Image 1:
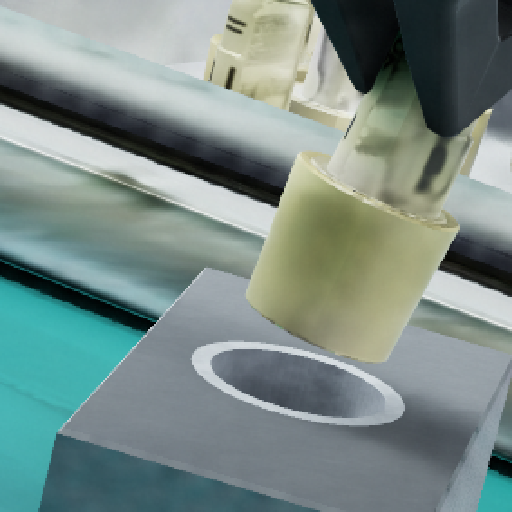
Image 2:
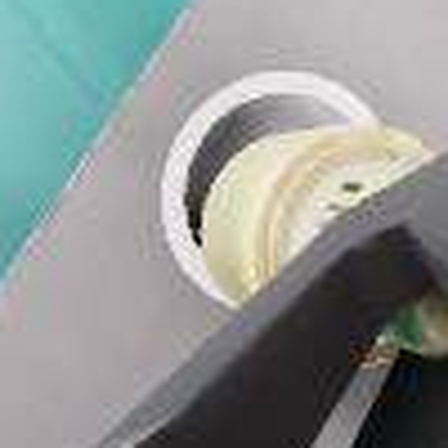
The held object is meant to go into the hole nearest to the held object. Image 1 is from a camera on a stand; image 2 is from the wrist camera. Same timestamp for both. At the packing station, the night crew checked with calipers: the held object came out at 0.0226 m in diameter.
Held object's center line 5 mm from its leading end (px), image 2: (304, 228)
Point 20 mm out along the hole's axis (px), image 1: (334, 234)
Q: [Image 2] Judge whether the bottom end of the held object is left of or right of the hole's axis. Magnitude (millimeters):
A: Left, 0.9 mm
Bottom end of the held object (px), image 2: (287, 224)
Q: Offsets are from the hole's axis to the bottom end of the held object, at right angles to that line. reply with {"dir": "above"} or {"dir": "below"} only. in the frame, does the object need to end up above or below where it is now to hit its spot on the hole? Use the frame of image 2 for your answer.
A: {"dir": "above"}
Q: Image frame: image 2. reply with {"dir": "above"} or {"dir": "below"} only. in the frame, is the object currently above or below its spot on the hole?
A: {"dir": "below"}
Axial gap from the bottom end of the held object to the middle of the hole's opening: 8.5 mm
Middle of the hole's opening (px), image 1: (298, 382)
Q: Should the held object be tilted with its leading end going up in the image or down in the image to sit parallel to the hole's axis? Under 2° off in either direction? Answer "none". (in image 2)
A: none
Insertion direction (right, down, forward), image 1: [-0.22, 0.95, 0.21]
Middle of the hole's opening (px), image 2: (283, 190)
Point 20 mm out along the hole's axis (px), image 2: (317, 202)
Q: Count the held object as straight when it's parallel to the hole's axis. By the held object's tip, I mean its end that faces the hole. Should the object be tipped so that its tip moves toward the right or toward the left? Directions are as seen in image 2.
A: Its tip should move toward the right.
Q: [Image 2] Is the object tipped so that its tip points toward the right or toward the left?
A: Its tip points toward the left.
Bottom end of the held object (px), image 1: (315, 328)
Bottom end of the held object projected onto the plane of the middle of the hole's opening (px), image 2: (274, 217)
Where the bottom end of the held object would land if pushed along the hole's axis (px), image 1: (299, 390)
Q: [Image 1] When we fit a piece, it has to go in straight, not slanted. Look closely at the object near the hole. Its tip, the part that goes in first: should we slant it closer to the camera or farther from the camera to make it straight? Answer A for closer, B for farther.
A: B
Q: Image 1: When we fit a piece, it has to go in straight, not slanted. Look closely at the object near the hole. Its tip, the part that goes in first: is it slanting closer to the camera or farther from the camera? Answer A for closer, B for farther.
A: A
